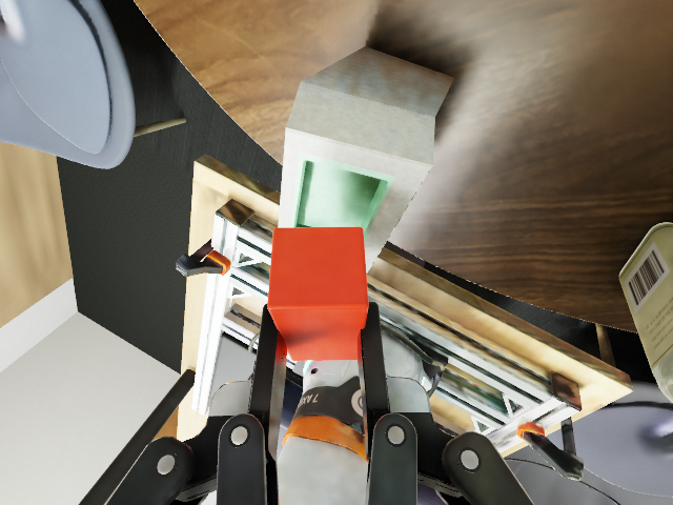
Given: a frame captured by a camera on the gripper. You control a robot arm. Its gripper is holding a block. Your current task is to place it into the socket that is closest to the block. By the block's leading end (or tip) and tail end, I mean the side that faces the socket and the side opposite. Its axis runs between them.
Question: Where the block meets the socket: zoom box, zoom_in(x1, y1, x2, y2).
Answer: zoom_in(200, 90, 510, 400)
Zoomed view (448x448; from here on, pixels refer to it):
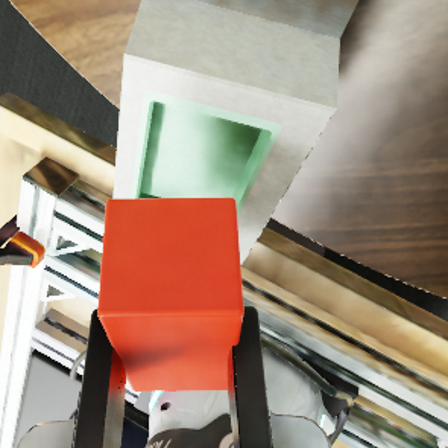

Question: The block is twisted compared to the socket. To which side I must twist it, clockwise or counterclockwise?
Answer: Clockwise

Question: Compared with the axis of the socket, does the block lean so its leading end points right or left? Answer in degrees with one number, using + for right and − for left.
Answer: -10

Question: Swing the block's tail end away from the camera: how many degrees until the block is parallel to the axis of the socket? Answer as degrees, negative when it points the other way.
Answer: 2

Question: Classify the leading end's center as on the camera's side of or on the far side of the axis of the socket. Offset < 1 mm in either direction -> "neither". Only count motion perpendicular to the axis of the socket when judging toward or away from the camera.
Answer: neither

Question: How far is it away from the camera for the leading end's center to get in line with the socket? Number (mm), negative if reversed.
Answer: 0.1

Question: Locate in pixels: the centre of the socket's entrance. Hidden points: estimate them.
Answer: (191, 183)

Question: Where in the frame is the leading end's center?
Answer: (176, 258)

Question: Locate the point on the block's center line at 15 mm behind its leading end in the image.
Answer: (176, 309)

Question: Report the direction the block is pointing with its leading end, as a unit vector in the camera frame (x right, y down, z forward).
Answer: [-0.01, -0.86, 0.51]

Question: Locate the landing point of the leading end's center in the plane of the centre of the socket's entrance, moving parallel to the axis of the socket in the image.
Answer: (191, 183)

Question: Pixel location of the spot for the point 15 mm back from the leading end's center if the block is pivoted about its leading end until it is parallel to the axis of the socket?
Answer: (166, 309)
